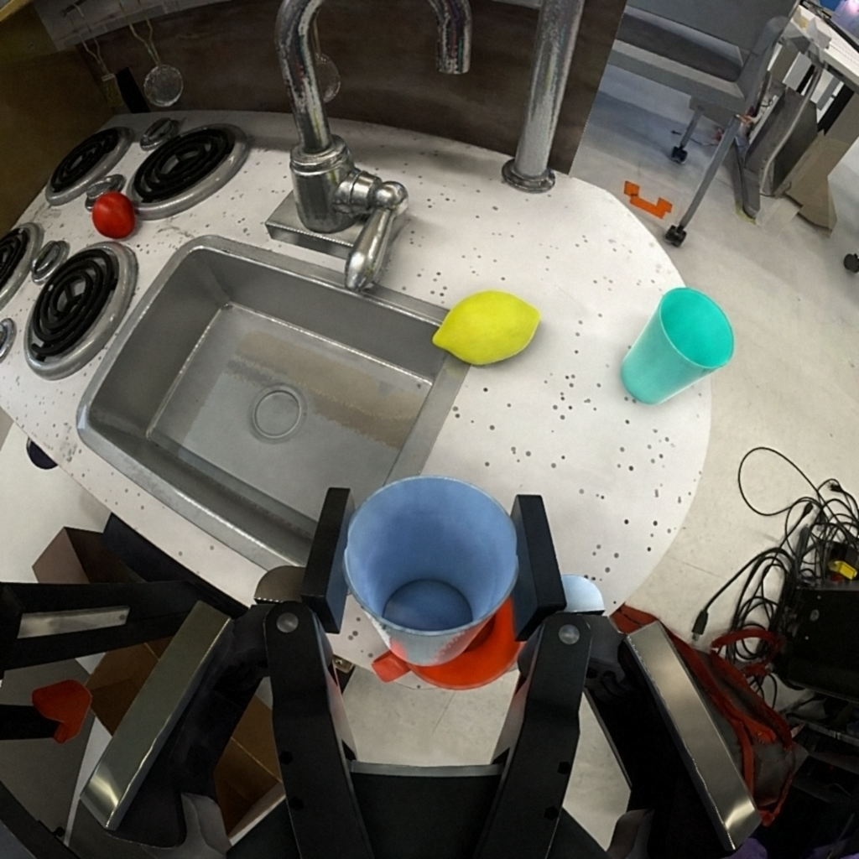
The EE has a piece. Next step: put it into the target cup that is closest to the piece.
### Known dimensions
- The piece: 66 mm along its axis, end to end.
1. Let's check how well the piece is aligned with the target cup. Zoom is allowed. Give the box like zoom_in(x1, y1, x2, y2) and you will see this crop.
zoom_in(240, 490, 560, 810)
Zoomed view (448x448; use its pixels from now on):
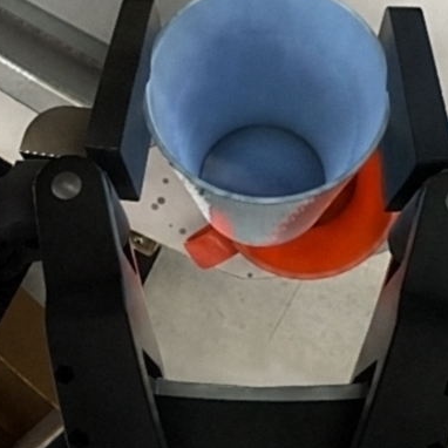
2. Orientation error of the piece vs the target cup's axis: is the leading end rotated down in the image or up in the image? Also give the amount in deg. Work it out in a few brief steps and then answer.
Leading end at (262, 183)
50 mm back along its center line: (265, 112)
If it were straight, that would be at (259, 218)
The difference has a component of 103.0 px up in the image
At about 4.66 px/mm, that's 103.0 / 4.66 = 22.1 mm
Its rear end leans asin(22.1 / 50) = 26° that way, so its leading end points down in the image
So: down, 26 deg
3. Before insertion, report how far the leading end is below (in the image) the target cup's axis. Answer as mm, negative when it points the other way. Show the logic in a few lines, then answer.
Leading end at (262, 183), target cup at (309, 192)
Gap along the axis ≈ 14.1 mm
Pushed straight in, it lands at (262, 176)
Its miss has a component of 16.4 px up in the image
Scale that way ≈ 3.12 px/mm
Offset = 16.4 / 3.12 = 5.3 mm
So: -5.3
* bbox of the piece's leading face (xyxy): [195, 123, 328, 247]
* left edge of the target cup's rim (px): (221, 192)
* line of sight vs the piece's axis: 18 deg
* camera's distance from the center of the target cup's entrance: 19.2 cm
